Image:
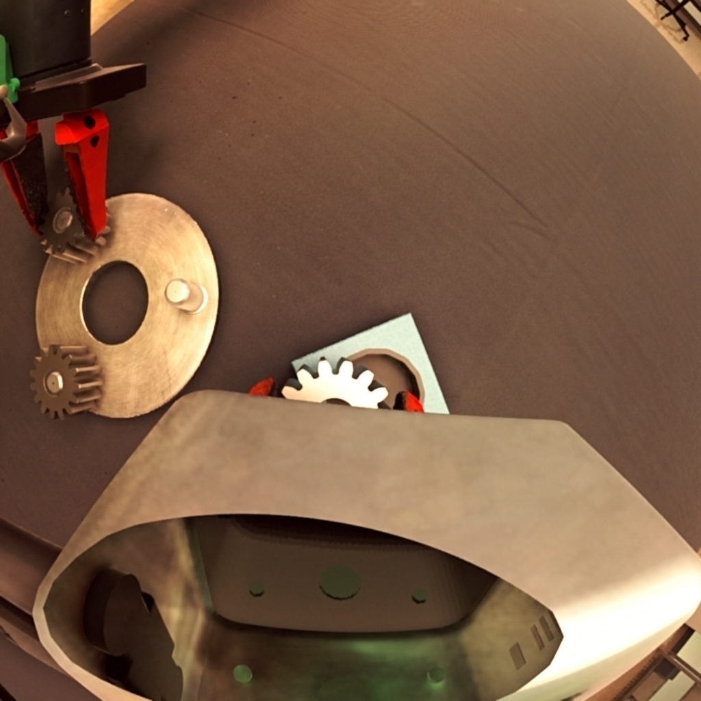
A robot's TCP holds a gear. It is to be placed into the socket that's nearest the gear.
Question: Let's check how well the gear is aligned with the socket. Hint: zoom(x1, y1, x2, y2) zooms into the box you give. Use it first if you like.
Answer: zoom(140, 280, 460, 600)
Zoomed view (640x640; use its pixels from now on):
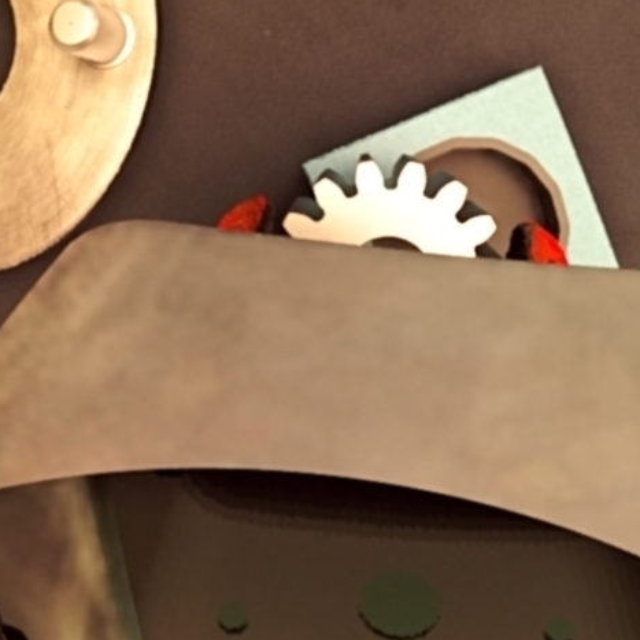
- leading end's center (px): x=383, y=252
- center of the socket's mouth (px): x=472, y=237
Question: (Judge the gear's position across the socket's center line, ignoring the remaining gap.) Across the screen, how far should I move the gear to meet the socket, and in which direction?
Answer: 23.3 mm to the right
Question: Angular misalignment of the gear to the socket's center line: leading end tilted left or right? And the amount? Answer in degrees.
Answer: 1° right
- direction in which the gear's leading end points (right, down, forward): [-0.09, -0.03, 1.00]
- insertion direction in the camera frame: [-0.10, -0.01, 1.00]
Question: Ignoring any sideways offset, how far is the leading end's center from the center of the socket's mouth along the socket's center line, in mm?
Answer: Hard to tell when looking along the axis: roughly 16 to 34 mm. A look from the side would help.
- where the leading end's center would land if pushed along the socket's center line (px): x=378, y=235
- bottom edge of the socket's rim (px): x=471, y=325
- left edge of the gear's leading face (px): x=282, y=252
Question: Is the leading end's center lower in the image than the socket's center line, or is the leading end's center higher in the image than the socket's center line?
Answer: higher
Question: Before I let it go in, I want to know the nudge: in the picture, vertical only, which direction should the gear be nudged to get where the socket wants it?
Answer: Down
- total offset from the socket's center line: 23.3 mm
